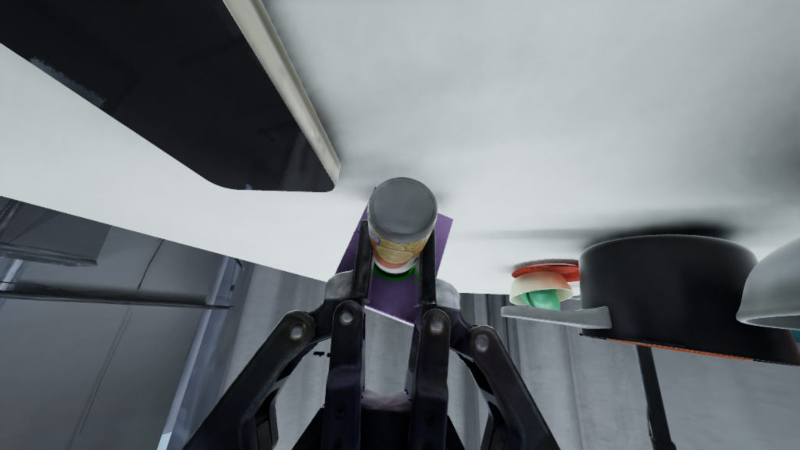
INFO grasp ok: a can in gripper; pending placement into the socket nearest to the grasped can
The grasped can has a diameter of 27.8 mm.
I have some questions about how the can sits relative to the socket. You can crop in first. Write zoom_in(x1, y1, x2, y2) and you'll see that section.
zoom_in(350, 170, 480, 300)
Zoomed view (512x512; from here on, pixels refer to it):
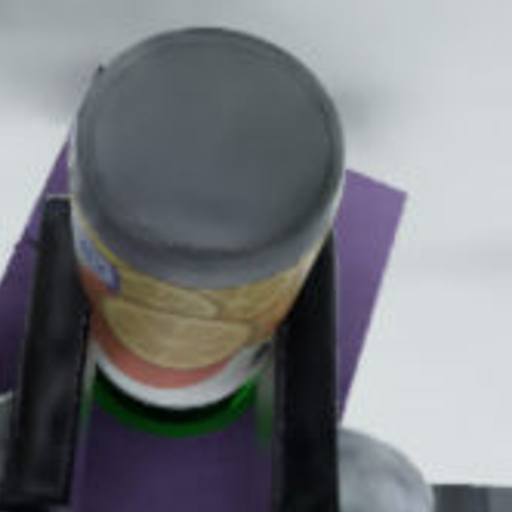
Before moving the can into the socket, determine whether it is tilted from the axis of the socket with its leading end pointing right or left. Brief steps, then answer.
Leading end at [178, 317]
50 mm back along its center line: [211, 140]
If it were straight, that would be at [267, 191]
The difference has a component of 53.2 px left
At about 10.18 px/mm, that's 53.2 / 10.18 = 5.2 mm
Its tail end leans asin(5.2 / 50) = 6° that way, so its leading end points right
Answer: Right
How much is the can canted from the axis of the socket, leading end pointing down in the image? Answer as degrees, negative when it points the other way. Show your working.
Leading end at [178, 317]
50 mm back along its center line: [211, 140]
If it were straight, that would be at [267, 191]
The difference has a component of 48.8 px up in the image
At about 9.6 px/mm, that's 48.8 / 9.6 = 5.1 mm
Its tail end leans asin(5.1 / 50) = 6° that way, so its leading end points down in the image
Answer: 6
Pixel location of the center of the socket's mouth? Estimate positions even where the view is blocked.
[175, 327]
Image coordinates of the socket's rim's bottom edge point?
[175, 424]
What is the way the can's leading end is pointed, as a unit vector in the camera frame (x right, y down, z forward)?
[-0.08, 0.44, 0.90]
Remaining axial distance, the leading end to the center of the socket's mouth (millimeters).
6.4 mm
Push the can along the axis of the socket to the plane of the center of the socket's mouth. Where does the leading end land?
[171, 327]
